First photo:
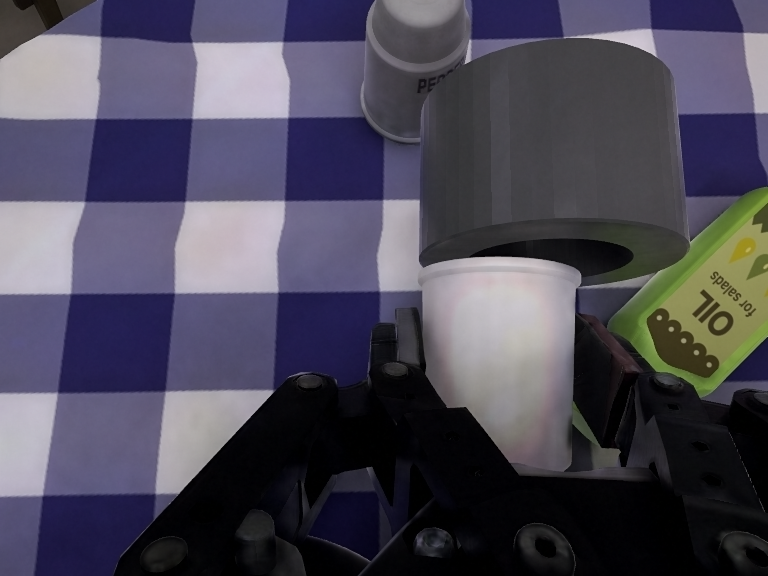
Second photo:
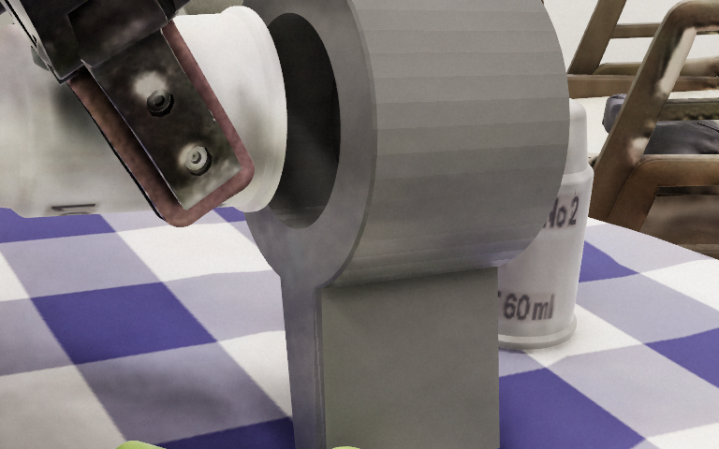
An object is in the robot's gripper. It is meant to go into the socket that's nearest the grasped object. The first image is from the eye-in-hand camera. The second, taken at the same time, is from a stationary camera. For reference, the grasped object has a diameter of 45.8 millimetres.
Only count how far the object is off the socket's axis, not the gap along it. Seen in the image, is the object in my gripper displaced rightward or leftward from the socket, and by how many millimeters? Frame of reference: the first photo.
Leftward, 13.8 mm
